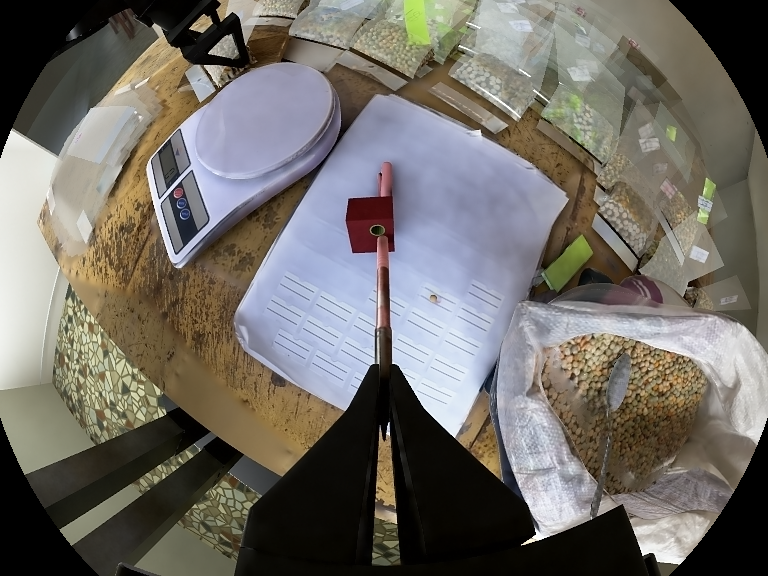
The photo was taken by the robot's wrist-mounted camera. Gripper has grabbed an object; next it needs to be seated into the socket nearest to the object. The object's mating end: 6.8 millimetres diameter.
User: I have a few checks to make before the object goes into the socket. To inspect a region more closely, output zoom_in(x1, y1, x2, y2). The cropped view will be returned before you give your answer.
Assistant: zoom_in(310, 190, 410, 290)
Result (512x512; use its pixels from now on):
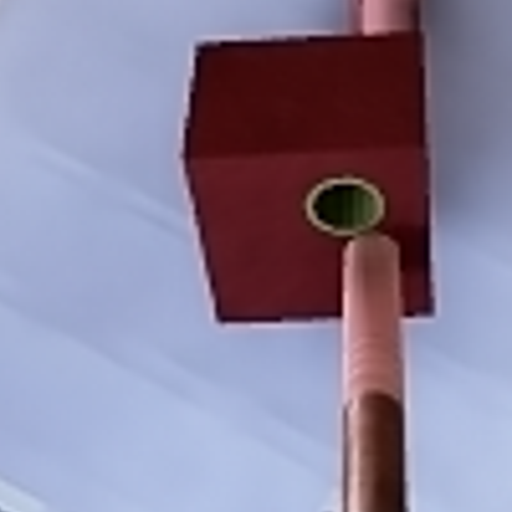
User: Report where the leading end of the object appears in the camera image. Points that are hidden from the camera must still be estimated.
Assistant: x=372, y=249
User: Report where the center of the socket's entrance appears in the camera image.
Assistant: x=345, y=206
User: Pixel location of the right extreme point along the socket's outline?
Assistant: x=378, y=207
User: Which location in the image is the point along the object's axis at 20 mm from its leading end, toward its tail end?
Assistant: x=373, y=349
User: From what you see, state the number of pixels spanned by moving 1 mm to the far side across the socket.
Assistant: 5.7
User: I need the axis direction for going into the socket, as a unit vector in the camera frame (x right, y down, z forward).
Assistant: [0.00, -0.83, 0.55]
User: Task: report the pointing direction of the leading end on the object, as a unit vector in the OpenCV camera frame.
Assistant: [-0.01, -0.71, 0.70]
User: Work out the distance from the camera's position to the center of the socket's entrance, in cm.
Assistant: 17.8 cm
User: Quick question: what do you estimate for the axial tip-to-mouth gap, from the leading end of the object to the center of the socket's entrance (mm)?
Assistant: 1.4
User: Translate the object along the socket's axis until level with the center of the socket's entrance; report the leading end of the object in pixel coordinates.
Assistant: x=372, y=241
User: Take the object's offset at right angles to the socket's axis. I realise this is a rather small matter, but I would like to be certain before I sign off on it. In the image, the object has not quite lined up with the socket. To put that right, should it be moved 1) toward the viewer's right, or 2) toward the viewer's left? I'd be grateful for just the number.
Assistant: 2
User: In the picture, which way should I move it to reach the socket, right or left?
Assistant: left
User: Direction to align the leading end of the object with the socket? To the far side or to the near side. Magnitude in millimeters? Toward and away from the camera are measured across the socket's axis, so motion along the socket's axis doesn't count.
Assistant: 6.3 mm to the near side
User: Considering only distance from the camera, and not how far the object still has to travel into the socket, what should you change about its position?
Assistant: Move it closer to the camera
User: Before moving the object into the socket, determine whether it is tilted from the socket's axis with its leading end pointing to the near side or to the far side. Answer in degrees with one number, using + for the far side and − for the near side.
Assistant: +10.7
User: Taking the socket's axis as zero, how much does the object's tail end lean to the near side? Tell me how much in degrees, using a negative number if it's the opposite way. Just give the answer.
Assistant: +10.7
